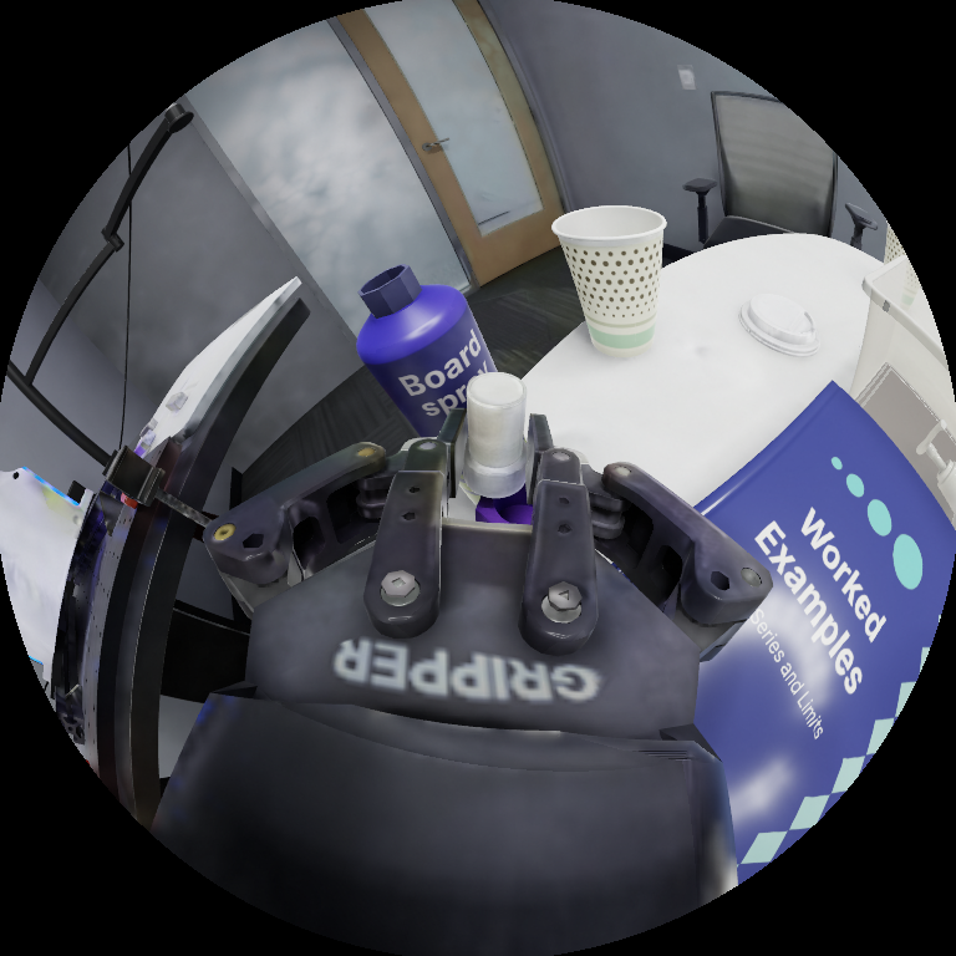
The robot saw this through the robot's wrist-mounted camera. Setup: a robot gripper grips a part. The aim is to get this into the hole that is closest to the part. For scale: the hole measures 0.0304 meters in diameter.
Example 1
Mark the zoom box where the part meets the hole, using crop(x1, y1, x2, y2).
crop(380, 340, 640, 600)
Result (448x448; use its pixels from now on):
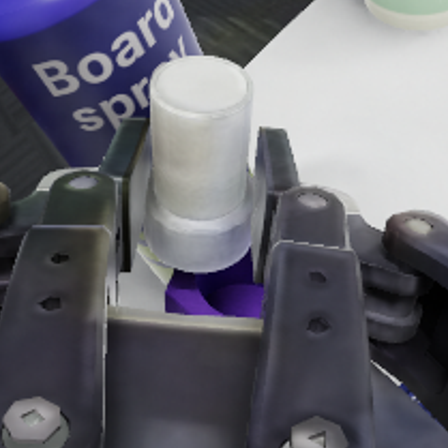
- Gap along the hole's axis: 9.8 mm
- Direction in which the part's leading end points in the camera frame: [0.02, 0.62, 0.79]
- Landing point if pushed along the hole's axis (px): (198, 253)
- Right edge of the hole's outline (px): (308, 280)
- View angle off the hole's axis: 39°
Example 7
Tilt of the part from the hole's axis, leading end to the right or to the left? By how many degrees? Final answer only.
0°
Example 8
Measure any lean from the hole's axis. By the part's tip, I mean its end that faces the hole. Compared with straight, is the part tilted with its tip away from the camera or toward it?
It's tilted with its tip away from the camera.
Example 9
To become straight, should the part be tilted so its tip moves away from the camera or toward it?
It should be tilted so its tip moves toward the camera.
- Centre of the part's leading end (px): (198, 228)
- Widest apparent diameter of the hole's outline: 113 px
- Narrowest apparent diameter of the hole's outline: 87 px
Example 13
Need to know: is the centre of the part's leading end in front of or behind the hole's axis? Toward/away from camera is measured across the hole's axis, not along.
Behind
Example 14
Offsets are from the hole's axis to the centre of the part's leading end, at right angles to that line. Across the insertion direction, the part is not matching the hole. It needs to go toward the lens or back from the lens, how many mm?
Toward the lens, 6.3 mm.
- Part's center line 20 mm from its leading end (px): (200, 175)
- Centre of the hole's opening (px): (252, 275)
